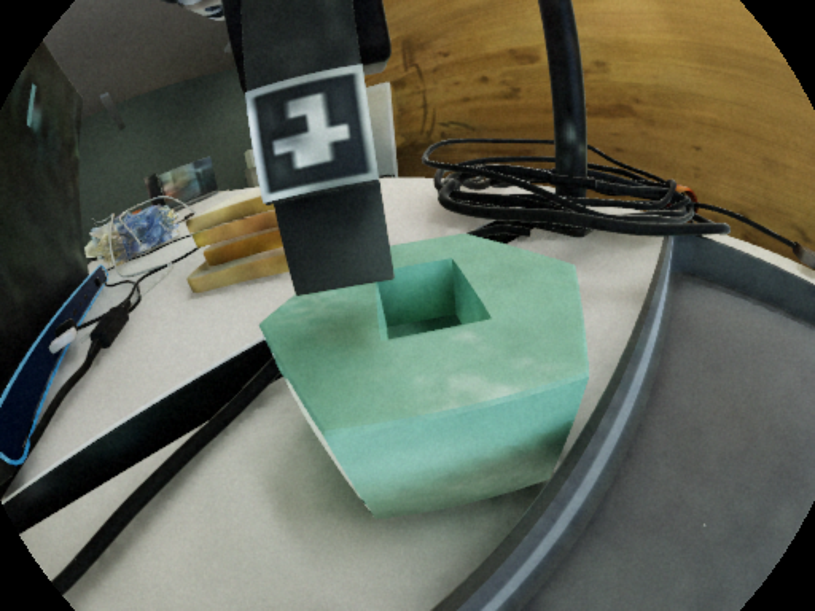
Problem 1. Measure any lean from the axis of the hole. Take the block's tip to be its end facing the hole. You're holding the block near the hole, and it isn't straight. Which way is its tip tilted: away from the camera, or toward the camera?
toward
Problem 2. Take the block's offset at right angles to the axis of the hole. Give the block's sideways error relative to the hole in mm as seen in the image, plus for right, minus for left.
-16.6 mm
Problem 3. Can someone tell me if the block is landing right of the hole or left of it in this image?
It's landing left of it.
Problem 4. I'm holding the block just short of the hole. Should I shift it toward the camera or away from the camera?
I should shift it away from the camera.
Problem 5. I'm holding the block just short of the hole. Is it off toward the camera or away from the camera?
It's off toward the camera.
